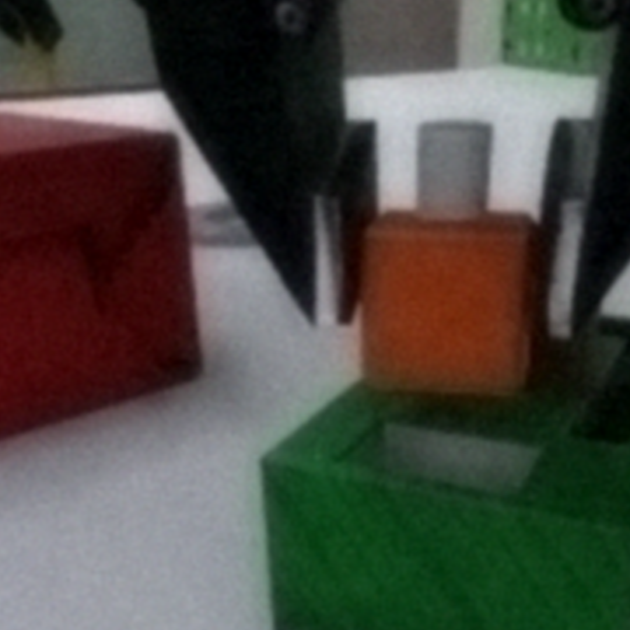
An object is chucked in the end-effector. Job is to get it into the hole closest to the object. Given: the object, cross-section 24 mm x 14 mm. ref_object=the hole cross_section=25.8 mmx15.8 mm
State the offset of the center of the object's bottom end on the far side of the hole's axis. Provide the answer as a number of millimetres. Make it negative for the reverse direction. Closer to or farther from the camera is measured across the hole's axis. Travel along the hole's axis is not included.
7.4

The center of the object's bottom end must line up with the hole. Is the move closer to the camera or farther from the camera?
closer

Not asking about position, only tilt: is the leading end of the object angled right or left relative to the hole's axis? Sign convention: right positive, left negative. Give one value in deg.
-1

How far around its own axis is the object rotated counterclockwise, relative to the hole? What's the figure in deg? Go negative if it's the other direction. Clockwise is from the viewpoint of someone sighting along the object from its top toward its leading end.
14

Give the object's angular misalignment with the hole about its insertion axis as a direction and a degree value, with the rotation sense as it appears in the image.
anticlockwise 14 deg

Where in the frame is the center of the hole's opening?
(442, 452)

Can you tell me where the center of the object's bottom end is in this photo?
(443, 378)

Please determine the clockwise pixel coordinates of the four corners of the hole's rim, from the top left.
(338, 459), (383, 418), (545, 445), (512, 493)

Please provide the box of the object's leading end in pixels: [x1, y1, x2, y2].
[360, 360, 523, 399]

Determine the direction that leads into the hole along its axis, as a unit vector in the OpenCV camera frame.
[0.05, 0.88, 0.48]

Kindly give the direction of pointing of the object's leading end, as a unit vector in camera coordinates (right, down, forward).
[0.03, 0.88, 0.47]

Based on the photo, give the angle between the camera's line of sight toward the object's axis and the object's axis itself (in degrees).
69 degrees

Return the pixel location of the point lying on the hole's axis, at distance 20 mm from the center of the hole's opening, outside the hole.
(446, 322)

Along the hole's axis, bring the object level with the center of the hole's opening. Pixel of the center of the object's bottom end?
(442, 431)
